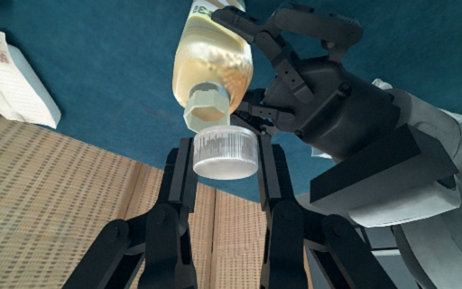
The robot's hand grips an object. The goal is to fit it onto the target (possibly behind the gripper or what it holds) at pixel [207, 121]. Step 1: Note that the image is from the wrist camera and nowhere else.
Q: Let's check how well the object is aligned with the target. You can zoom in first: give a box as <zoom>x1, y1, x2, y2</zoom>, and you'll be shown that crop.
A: <zoom>130, 70, 290, 230</zoom>
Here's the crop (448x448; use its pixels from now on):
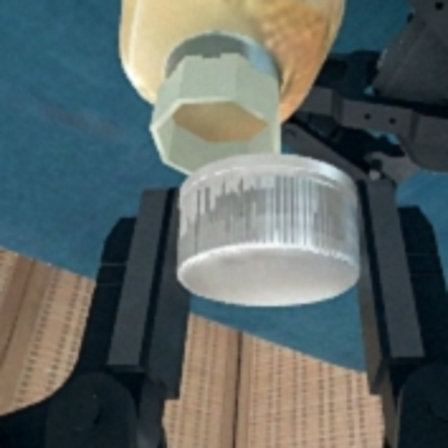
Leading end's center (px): [269, 200]
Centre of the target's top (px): [216, 144]
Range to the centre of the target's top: 12.1 cm
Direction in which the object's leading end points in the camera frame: [-0.01, -0.89, 0.45]
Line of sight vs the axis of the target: 47.9 degrees
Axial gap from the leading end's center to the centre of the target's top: 19 mm
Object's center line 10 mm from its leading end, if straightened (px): [268, 241]
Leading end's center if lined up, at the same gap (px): [209, 209]
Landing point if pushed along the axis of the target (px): [270, 133]
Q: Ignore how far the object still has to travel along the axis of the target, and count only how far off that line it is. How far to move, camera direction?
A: 5 mm away from the camera.
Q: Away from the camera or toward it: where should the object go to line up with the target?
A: Away from it
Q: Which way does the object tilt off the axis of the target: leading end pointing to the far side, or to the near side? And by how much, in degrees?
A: Near side, 8.5 degrees
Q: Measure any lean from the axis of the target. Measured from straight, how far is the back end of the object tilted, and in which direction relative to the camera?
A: 8.5°, away from the camera
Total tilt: 8.7 degrees
